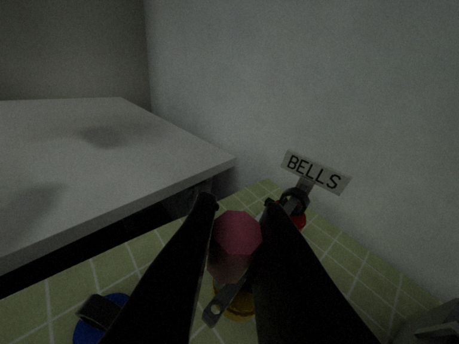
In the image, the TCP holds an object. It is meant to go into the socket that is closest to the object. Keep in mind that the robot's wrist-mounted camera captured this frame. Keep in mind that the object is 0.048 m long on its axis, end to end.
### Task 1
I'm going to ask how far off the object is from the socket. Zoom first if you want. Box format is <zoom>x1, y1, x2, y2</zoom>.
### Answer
<zoom>150, 240, 250, 340</zoom>
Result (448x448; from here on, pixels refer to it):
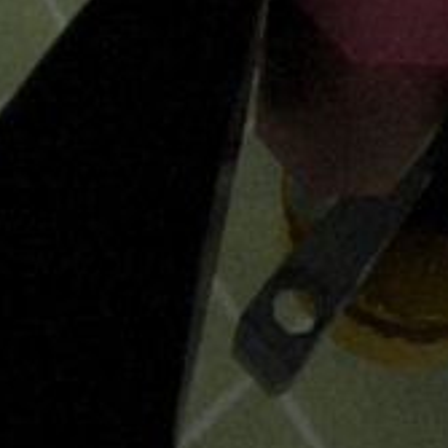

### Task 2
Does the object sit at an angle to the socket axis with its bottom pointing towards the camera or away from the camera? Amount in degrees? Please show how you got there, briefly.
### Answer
If it were straight, the object would be seen about 23° from end-on
It's seen about 19° from end-on
Its rear end leans 23 - 19 = 4° towards the camera, so its bottom points away from the camera
=> Away, 4°

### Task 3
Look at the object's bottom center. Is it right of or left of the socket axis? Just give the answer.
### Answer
Left

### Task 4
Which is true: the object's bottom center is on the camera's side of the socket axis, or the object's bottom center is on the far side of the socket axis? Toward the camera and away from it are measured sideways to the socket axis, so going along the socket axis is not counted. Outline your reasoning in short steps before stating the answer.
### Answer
Bottom at (305, 207), socket at (298, 300)
Gap along the axis ≈ 28.8 mm
Pushed straight in, it lands at (273, 309)
Its miss has a component of 18.5 px towards the camera
Scale that way ≈ 9.34 px/mm
Offset = 18.5 / 9.34 = 2.0 mm
=> Camera's side
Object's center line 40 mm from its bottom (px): (373, 14)
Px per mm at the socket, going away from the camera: 9.2
